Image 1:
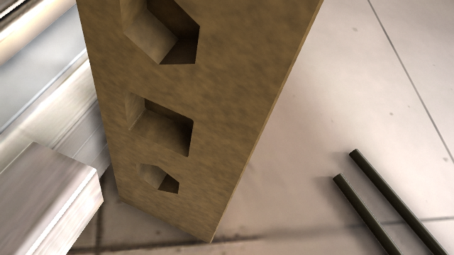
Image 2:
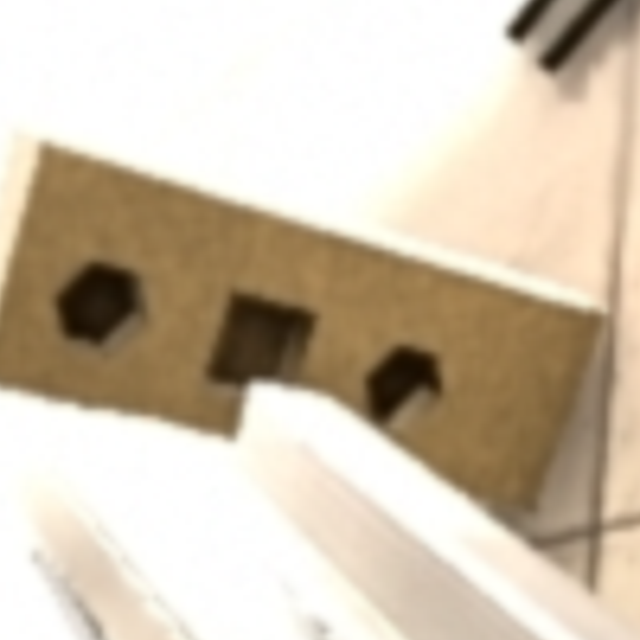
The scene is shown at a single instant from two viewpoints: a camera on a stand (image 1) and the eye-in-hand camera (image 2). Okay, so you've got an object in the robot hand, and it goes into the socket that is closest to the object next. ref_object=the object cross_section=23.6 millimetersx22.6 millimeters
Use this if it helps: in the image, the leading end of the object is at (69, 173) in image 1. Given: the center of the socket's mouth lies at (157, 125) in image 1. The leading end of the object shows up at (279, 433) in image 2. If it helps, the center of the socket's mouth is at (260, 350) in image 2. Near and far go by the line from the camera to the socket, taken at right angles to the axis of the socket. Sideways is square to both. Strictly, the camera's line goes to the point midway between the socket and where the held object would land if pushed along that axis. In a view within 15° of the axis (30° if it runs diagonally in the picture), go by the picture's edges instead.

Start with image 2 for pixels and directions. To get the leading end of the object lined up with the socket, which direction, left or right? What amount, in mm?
right, 7.0 mm
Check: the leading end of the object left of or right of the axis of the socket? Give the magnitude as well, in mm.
left, 7.0 mm
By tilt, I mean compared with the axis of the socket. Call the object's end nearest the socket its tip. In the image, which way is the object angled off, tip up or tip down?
Tip down
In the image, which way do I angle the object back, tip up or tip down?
Tip up
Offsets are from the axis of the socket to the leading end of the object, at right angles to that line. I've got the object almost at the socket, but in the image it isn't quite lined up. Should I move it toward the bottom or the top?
top
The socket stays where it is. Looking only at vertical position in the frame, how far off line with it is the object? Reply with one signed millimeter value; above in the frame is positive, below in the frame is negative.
-13.9 mm
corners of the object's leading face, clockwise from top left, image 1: (30, 140), (96, 168), (103, 202), (47, 176)
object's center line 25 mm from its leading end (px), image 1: (14, 238)
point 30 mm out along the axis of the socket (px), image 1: (114, 188)
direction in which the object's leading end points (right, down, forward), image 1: [0.35, -0.69, 0.64]
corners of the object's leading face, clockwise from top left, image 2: (252, 382), (330, 400), (305, 483), (228, 467)
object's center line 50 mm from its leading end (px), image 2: (342, 488)
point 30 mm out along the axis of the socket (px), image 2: (300, 378)
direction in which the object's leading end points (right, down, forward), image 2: [-0.30, -0.32, 0.90]
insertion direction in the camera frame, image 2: [-0.36, -0.35, 0.86]
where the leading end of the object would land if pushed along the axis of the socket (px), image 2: (237, 400)
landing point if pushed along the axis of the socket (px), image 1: (123, 106)
